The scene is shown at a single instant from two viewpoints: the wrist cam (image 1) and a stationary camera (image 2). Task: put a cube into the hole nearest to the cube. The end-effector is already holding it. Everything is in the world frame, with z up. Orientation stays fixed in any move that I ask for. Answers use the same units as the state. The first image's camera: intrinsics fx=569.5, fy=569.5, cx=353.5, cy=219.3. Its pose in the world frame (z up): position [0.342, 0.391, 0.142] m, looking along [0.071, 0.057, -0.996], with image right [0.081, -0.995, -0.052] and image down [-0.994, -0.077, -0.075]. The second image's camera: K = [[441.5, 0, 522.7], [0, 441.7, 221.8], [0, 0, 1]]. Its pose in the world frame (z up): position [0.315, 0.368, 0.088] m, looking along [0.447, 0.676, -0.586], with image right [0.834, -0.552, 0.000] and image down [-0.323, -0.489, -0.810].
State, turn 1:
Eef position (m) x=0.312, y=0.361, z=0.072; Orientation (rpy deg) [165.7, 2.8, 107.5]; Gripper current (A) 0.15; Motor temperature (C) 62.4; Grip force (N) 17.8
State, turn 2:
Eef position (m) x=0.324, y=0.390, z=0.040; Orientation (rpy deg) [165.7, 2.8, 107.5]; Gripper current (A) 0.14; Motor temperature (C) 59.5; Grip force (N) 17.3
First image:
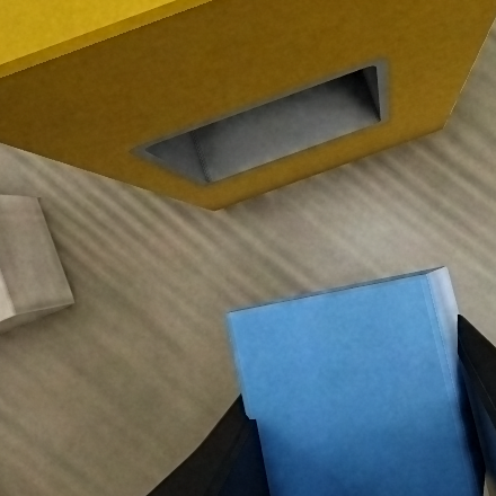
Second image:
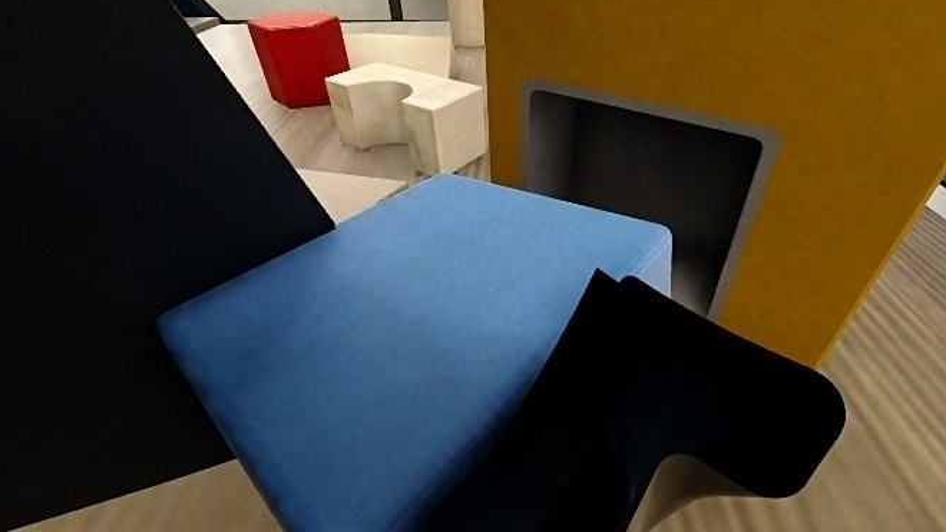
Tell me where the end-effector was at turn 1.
x=0.312, y=0.361, z=0.072

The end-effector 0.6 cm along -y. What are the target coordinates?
x=0.324, y=0.384, z=0.040
